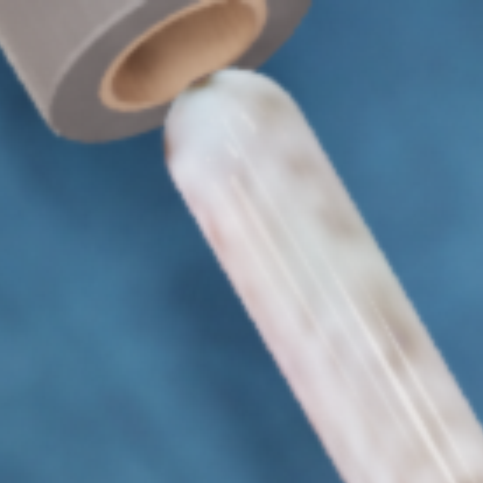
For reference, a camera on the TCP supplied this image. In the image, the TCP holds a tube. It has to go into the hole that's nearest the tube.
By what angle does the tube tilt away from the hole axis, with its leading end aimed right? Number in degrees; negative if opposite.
+1

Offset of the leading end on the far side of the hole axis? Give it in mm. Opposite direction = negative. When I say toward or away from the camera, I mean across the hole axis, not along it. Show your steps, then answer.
Leading end at (202, 84), hole at (184, 53)
Gap along the axis ≈ 2.6 mm
Pushed straight in, it lands at (189, 62)
Its miss has a component of 10.4 px away from the camera
Scale that way ≈ 3.75 px/mm
Offset = 10.4 / 3.75 = 2.8 mm
Answer: +2.8

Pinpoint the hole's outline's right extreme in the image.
(255, 10)

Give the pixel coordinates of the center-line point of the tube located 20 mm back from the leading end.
(294, 246)

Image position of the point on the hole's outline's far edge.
(200, 80)

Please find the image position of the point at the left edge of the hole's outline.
(113, 96)

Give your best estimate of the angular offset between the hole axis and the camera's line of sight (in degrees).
69

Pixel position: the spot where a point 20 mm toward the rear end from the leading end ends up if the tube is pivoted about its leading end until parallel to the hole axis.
(300, 247)
